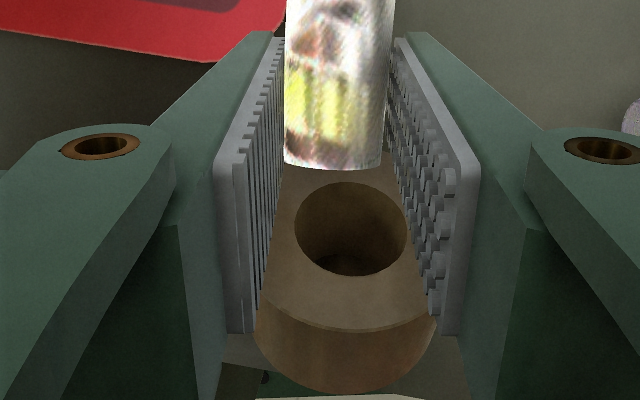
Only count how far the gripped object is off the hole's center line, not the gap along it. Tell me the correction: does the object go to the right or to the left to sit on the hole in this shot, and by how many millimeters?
To the right, 5.7 millimeters
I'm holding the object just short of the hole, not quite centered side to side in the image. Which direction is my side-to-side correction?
Rightward.
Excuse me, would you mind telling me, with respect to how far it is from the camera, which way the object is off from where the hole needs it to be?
Too near the camera
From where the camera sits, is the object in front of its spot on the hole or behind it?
in front
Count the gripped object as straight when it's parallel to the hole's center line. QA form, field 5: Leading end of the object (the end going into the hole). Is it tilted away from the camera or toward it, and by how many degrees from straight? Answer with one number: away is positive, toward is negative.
-38°
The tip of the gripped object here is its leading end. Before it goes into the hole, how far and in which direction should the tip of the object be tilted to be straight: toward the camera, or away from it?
38° away from the camera
